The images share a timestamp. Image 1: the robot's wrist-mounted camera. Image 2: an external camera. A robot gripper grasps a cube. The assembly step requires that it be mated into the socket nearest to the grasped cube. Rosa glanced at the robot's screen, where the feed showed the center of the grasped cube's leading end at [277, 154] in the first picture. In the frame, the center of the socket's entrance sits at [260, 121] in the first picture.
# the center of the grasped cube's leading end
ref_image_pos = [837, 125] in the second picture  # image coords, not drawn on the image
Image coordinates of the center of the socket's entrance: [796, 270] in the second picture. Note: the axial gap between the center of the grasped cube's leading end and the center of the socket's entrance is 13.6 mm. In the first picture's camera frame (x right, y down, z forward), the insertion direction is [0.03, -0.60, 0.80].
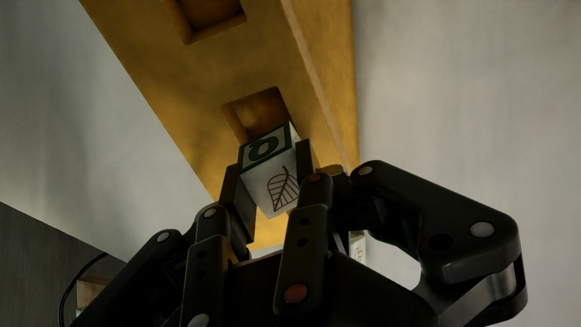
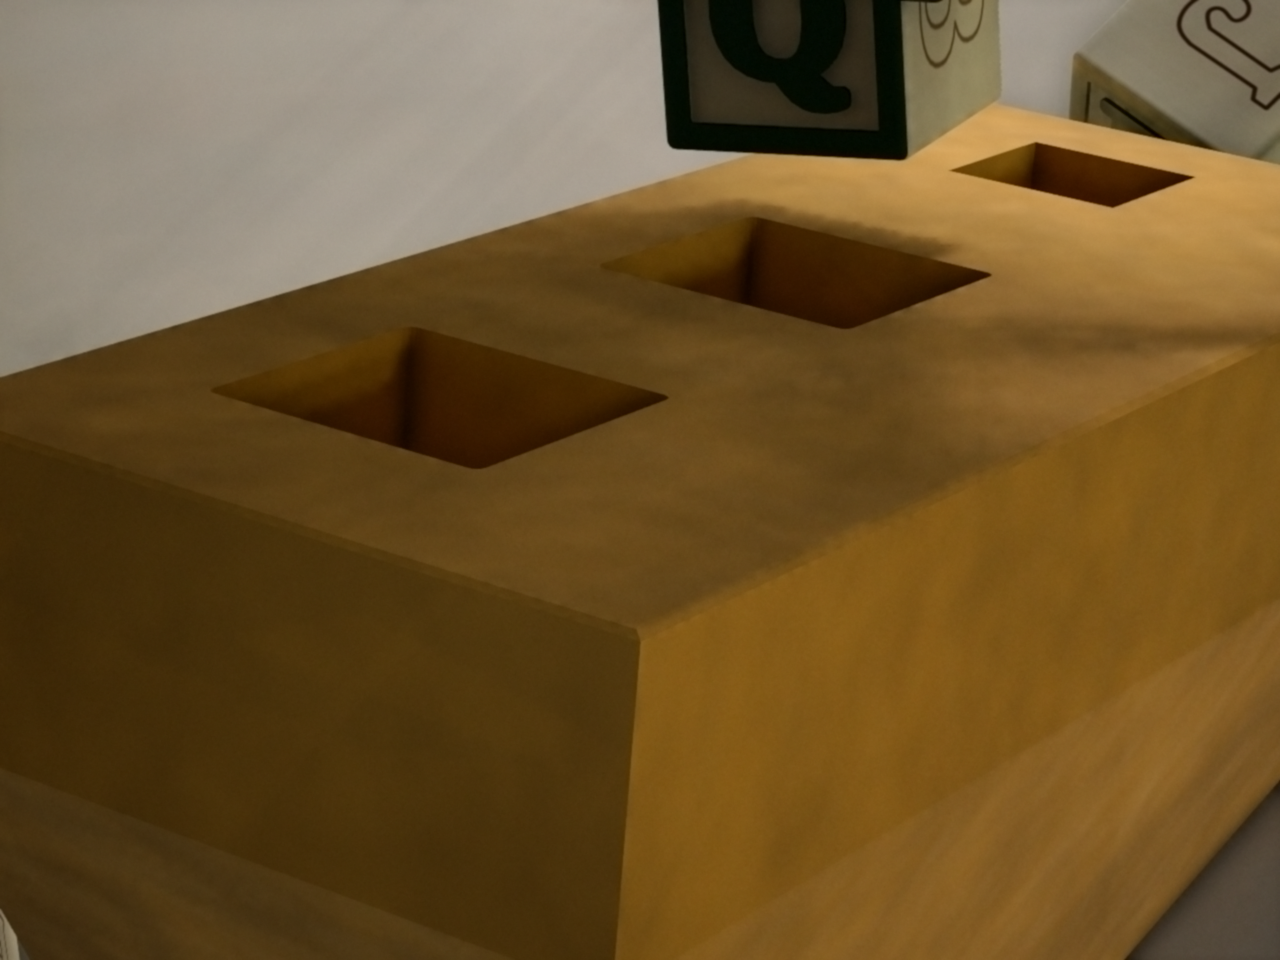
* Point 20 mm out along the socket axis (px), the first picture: [256, 142]
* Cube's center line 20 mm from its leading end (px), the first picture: [278, 174]
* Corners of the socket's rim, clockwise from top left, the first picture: [218, 105], [276, 85], [299, 137], [245, 153]
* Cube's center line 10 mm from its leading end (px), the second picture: [832, 41]
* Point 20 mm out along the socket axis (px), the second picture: [812, 98]
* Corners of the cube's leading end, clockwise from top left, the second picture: [664, 151], [771, 90], [1005, 99], [909, 163]
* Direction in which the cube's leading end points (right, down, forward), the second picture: [0.07, 0.94, 0.32]
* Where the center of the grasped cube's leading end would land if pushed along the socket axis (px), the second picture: [826, 238]
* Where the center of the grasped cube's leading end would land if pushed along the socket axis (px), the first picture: [279, 140]

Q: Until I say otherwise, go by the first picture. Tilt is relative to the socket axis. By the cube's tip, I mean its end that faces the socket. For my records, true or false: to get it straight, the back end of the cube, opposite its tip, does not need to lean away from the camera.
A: False

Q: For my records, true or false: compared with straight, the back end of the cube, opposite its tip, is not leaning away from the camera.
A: True

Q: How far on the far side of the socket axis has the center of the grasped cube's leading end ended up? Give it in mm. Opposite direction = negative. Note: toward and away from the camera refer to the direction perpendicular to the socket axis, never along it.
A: 10

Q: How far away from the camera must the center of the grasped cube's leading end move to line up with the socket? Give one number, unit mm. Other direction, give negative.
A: -10

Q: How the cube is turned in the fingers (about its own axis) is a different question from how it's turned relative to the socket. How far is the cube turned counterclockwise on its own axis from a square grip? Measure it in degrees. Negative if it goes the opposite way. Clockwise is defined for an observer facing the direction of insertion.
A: 9

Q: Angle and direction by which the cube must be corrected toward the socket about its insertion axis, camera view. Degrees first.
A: 8° clockwise

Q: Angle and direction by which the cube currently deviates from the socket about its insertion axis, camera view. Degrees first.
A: 8° counterclockwise

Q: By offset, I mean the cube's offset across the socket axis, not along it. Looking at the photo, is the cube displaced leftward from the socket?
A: No

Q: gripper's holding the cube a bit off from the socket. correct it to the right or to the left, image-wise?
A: to the left

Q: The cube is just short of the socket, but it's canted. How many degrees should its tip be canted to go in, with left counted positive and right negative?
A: -4°

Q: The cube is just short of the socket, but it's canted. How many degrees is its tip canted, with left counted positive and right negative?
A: +4°
